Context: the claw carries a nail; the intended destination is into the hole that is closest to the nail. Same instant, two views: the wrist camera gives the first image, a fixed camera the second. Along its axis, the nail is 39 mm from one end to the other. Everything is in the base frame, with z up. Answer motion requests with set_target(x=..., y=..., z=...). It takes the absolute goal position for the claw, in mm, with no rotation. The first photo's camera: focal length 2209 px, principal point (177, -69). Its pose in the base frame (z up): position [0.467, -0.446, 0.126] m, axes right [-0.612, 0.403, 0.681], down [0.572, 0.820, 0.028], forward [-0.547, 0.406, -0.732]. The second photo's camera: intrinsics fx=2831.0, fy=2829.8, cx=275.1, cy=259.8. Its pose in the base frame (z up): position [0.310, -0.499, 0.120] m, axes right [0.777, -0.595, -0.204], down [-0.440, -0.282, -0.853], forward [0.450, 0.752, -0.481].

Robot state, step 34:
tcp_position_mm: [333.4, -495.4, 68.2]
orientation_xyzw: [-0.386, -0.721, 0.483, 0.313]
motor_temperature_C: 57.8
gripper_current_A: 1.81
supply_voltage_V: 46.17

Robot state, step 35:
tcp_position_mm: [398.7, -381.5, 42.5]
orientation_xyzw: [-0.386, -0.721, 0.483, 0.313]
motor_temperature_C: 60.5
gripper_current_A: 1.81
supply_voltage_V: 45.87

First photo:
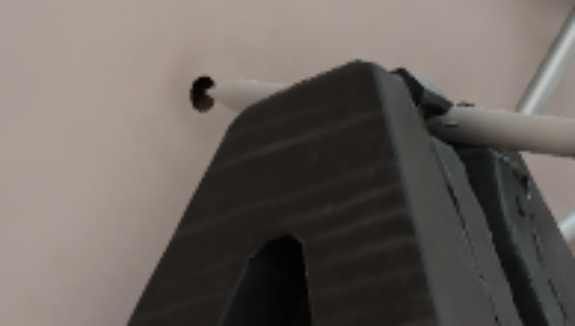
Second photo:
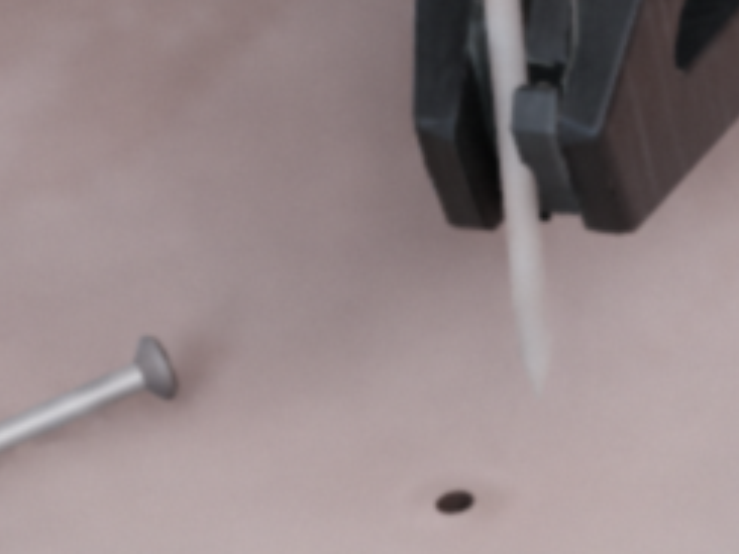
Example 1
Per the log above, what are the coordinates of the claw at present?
[398.7, -381.5, 42.5]
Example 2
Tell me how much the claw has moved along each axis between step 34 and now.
[65.3, 113.9, -25.7]
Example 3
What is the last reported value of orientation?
[-0.386, -0.721, 0.483, 0.313]
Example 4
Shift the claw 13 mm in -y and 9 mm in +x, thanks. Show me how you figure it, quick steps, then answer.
Now at [398.7, -381.5, 42.5]
Move by [9.0, -13.0, 0.0]
x: 398.7 + 9.0 = 407.7
y: -381.5 - 13.0 = -394.5
z: 42.5 + 0.0 = 42.5
Answer: set_target(x=407.7, y=-394.5, z=42.5)
